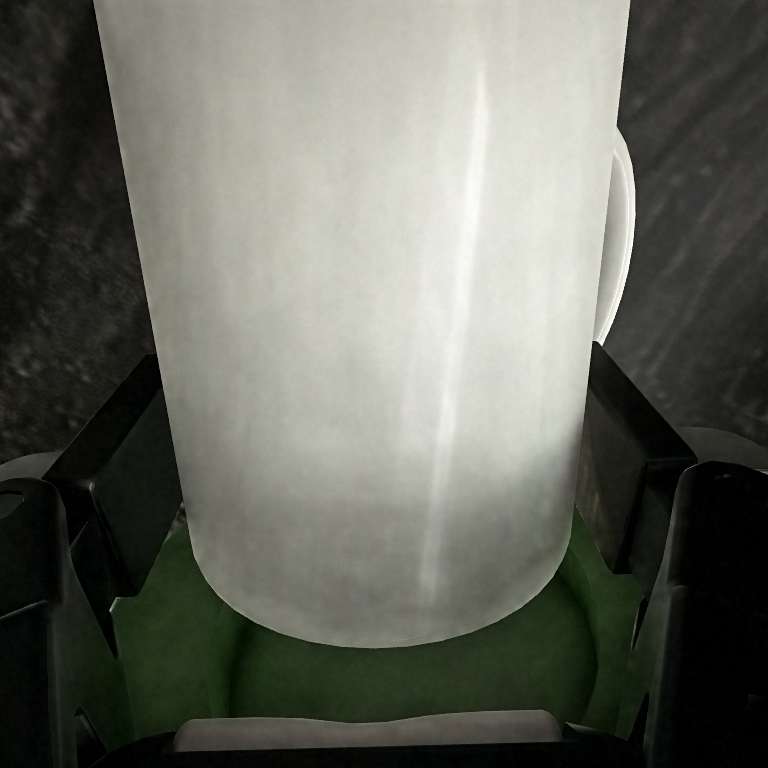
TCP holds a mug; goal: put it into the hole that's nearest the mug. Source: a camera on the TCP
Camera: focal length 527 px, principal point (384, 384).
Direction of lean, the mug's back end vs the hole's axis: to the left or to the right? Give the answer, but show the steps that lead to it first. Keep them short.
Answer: Leading end at (381, 513)
50 mm back along its center line: (372, 252)
If it were straight, that would be at (318, 270)
The difference has a component of 59.7 px to the right
At about 6.4 px/mm, that's 59.7 / 6.4 = 9.3 mm
Its back end leans asin(9.3 / 50) = 11° that way, so its leading end points to the left
Answer: Right
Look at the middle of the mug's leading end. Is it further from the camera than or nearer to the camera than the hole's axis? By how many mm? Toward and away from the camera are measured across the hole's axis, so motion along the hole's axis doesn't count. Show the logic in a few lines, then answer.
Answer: Leading end at (381, 513), hole at (395, 604)
Gap along the axis ≈ 11.7 mm
Pushed straight in, it lands at (391, 554)
Its miss has a component of 48.2 px further from the camera
Scale that way ≈ 4.13 px/mm
Offset = 48.2 / 4.13 = 11.7 mm
Answer: Further, 11.7 mm
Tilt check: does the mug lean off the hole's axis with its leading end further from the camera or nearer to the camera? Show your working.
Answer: If it were straight, the mug would be seen about 47° from end-on
It's seen about 56° from end-on
Its back end leans 56 - 47 = 9° further from the camera, so its leading end points nearer to the camera
Answer: Nearer
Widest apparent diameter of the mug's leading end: 362 px
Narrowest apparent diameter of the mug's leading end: 217 px
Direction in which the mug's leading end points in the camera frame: [0.03, 0.94, 0.34]
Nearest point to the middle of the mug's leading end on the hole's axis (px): (384, 561)
